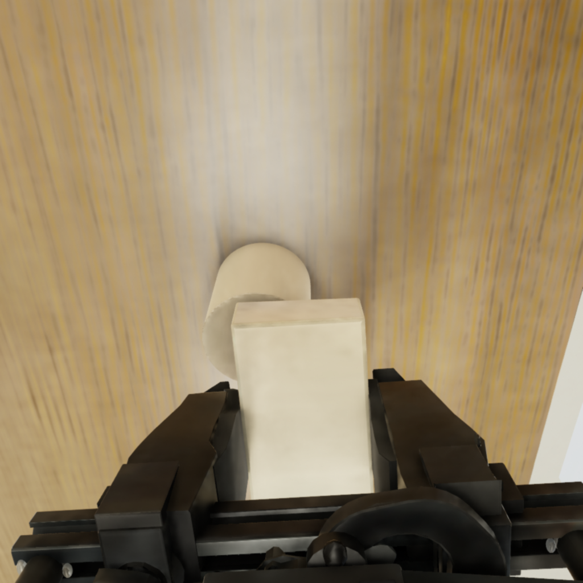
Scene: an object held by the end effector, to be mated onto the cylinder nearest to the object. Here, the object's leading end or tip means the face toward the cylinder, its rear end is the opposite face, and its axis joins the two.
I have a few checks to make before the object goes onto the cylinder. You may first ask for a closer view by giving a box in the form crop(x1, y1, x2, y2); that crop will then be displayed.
crop(130, 223, 490, 583)
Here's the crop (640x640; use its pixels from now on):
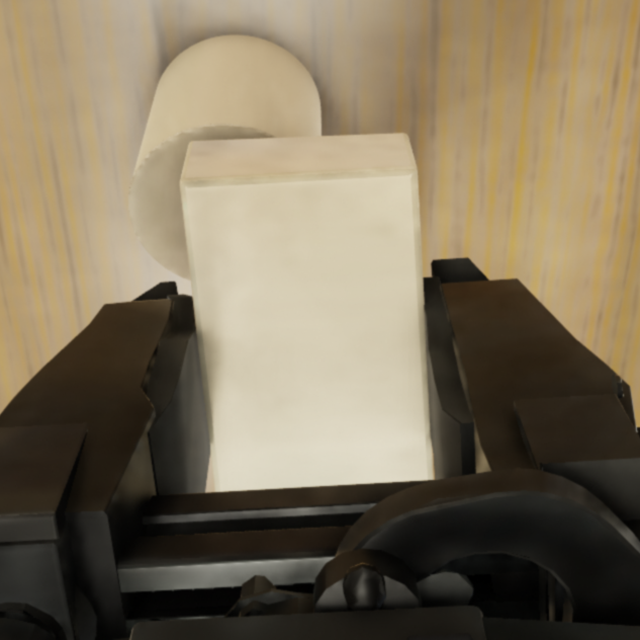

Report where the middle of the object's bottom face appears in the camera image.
x=314, y=330

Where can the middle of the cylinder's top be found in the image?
x=225, y=210

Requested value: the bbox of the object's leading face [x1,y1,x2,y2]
[188, 126, 426, 507]

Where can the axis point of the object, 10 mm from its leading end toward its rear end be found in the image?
x=314, y=367

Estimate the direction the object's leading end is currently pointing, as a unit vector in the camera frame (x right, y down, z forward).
[0.03, -0.32, 0.95]

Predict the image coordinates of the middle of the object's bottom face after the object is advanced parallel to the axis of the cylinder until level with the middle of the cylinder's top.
x=313, y=281

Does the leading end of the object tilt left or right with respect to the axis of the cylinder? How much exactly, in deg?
right, 1°

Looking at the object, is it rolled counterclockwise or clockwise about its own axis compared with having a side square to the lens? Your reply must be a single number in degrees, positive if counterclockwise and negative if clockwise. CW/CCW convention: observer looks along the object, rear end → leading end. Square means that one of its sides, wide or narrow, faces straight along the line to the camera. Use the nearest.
4

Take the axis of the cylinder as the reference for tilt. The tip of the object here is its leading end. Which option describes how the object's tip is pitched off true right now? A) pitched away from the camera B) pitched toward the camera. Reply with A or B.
A

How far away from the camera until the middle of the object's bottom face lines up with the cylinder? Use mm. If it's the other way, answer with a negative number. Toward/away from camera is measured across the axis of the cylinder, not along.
-12.9

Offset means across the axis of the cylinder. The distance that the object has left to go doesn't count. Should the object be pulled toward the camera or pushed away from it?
pulled
